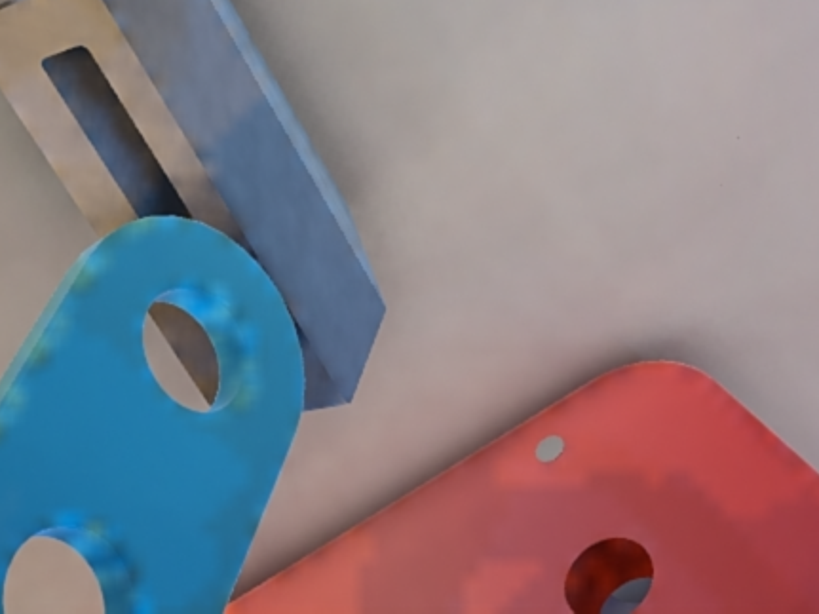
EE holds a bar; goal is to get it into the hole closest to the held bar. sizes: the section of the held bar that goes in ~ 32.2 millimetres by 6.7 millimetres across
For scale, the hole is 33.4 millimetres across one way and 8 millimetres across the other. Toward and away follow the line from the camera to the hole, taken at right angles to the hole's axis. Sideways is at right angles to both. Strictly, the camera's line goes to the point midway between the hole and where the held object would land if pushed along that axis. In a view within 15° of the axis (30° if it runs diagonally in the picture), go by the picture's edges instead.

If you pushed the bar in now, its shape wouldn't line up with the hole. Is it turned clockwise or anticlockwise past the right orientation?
It's turned anticlockwise past it.
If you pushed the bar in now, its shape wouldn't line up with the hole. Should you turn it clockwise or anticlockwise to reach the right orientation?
Turn it clockwise.
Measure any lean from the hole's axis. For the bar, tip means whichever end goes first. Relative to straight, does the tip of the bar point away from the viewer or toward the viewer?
toward
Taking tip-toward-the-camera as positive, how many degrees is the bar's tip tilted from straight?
7 degrees
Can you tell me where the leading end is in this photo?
(232, 257)
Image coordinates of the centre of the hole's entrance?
(126, 155)
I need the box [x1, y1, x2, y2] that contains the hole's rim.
[37, 43, 210, 257]
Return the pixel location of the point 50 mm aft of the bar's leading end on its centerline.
(65, 588)
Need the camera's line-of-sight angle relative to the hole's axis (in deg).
42°
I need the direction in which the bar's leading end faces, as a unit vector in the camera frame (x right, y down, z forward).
[0.33, -0.64, 0.69]
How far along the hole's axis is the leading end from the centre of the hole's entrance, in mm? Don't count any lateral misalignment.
7 mm
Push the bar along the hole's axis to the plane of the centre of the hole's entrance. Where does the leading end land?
(250, 223)
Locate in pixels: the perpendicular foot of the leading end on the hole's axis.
(103, 187)
